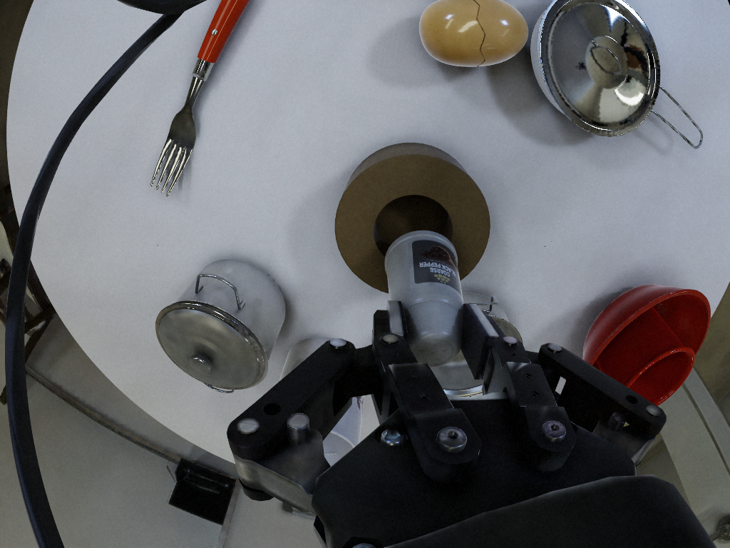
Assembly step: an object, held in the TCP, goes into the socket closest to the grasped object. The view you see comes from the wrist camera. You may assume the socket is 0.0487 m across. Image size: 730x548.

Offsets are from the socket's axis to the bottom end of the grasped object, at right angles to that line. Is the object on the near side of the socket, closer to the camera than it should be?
No
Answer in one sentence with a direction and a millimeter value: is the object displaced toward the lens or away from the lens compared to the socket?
It is displaced 17 mm away from the lens.
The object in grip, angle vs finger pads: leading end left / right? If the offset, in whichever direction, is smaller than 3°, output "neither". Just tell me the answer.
neither
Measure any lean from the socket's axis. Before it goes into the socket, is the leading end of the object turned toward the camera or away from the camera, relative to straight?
toward
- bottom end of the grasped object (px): (420, 260)
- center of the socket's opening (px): (413, 232)
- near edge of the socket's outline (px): (407, 195)
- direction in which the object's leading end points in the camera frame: [0.05, -0.63, 0.78]
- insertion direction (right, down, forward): [0.07, -0.53, 0.85]
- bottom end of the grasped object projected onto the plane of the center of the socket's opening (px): (420, 256)
